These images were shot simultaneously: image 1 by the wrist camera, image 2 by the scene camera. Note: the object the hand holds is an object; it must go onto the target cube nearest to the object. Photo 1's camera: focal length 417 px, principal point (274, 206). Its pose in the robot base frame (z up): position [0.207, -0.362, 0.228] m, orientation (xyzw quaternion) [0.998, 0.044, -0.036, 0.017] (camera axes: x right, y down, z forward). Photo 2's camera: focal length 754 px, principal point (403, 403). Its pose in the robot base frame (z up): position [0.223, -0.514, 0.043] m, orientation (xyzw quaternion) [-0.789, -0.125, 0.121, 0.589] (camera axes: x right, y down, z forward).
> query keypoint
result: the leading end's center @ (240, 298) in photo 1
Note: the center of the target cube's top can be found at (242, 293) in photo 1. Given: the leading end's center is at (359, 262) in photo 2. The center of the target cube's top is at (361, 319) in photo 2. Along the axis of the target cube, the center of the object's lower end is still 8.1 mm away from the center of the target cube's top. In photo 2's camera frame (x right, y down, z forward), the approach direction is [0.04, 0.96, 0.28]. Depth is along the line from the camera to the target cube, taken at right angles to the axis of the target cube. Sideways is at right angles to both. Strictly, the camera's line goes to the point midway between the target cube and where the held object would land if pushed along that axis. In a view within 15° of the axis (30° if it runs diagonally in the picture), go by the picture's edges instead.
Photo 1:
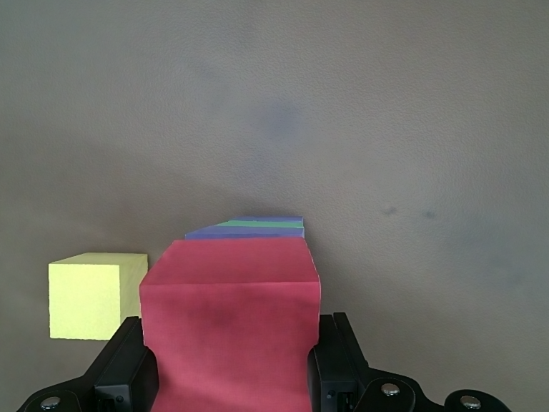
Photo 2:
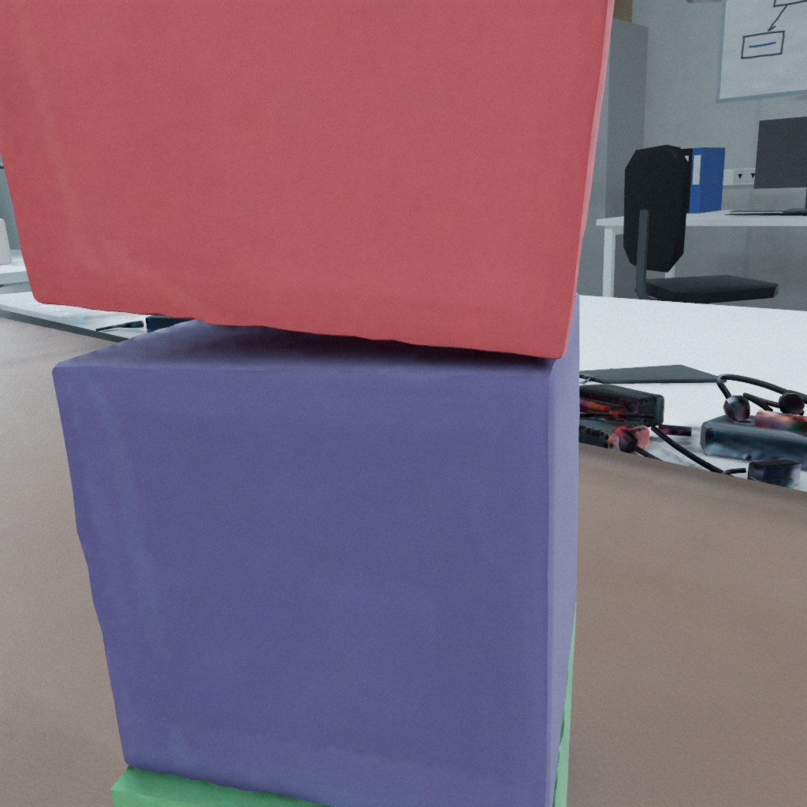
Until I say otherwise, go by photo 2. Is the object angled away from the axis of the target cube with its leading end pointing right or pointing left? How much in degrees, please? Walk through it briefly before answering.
Leading end at (359, 262)
30 mm back along its center line: (359, 23)
If it were straight, that would be at (345, 28)
The difference has a component of 13.1 px right
At about 7.93 px/mm, that's 13.1 / 7.93 = 1.7 mm
Its back end leans asin(1.7 / 30) = 3° that way, so its leading end points left
Answer: Left, 3°

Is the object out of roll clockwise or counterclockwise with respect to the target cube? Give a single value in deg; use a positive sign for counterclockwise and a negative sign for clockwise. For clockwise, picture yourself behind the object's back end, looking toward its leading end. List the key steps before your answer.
Across its leading end, its midline runs from (165, 244) to (577, 282)
Matched to the target cube, that would run from (167, 244) to (577, 284)
So it's rolled about 1° counterclockwise
Answer: 1

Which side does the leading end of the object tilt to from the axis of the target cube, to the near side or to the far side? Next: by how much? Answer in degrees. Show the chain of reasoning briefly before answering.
If it were straight, the object would be seen about 85° from end-on
It's seen about 74° from end-on
Its back end leans 85 - 74 = 11° to the near side, so its leading end points to the far side
Answer: Far side, 11°

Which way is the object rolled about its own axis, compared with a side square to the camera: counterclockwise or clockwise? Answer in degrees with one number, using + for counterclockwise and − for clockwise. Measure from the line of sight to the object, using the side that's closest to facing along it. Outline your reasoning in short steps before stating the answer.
Across its leading end, its midline runs from (165, 244) to (577, 282)
Square to the camera, that would run from (141, 260) to (570, 264)
So it's rolled about 17° clockwise
Answer: -17
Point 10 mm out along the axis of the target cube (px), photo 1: (239, 299)
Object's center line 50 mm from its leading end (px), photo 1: (234, 354)
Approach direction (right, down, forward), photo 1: [0.07, -0.03, 1.00]
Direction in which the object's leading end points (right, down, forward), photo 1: [-0.04, -0.18, 0.98]
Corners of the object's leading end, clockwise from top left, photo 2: (31, 306), (249, 206), (584, 232), (566, 368)
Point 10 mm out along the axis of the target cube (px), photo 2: (357, 249)
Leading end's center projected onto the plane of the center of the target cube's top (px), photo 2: (362, 320)
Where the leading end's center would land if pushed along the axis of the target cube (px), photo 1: (243, 294)

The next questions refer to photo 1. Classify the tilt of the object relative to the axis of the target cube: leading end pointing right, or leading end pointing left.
Left

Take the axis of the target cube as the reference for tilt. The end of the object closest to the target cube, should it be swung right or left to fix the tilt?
It should be swung right.

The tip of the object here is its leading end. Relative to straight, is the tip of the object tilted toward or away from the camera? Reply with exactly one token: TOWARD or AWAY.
TOWARD
